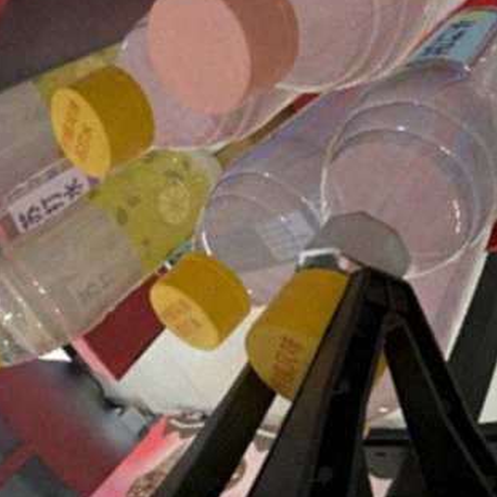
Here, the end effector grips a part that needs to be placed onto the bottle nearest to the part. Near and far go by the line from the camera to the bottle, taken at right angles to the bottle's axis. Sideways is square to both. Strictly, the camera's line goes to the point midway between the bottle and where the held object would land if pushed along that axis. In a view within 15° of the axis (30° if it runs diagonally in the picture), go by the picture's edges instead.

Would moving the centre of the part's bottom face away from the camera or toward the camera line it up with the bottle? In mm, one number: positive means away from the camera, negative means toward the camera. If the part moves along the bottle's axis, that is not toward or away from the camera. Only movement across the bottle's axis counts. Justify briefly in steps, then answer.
Leading end at (339, 320), bottle at (339, 289)
Gap along the axis ≈ 5.4 mm
Pushed straight on, it lands at (349, 305)
Its miss has a component of 8.6 px away from the camera
Scale that way ≈ 2.55 px/mm
Offset = 8.6 / 2.55 = 3.4 mm
=> -3.4
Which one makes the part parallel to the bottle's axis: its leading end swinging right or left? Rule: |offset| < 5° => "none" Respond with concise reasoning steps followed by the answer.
Leading end at (339, 320)
10 mm back along its center line: (319, 348)
If it were straight, that would be at (320, 349)
The difference has a component of 0.8 px left
At about 4.42 px/mm, that's 0.8 / 4.42 = 0.2 mm
Its tail end leans asin(0.2 / 10) = 1° that way, so its leading end points right
=> none
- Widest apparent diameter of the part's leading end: 131 px
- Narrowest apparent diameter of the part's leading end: 79 px
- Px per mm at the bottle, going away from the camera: 2.6
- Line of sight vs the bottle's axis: 51°
